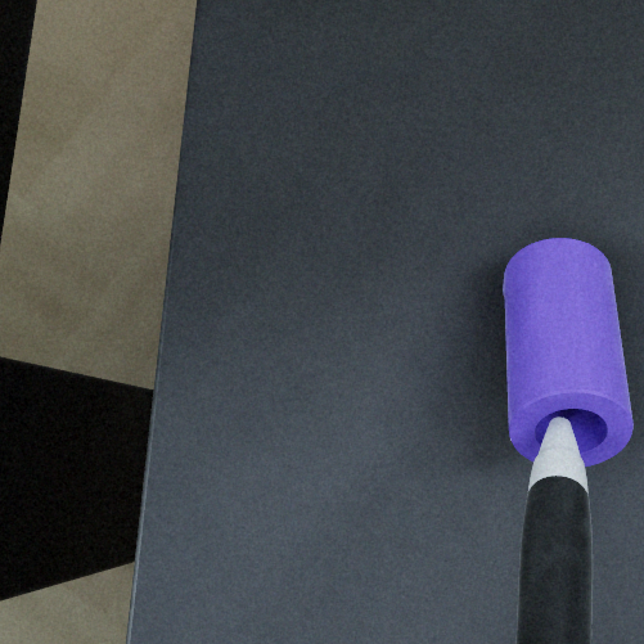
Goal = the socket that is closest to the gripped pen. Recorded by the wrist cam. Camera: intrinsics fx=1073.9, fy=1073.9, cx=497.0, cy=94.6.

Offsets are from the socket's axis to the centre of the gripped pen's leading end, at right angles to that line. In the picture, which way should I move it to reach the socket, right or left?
right
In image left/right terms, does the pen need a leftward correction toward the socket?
No
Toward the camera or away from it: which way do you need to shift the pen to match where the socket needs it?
Away
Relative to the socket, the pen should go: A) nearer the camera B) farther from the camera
B
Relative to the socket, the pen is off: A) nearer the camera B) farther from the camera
A
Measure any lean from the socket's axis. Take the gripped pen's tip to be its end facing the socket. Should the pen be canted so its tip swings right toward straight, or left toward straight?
Left
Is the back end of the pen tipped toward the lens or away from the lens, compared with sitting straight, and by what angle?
Toward the lens, 12°
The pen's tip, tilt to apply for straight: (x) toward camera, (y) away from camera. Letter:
x
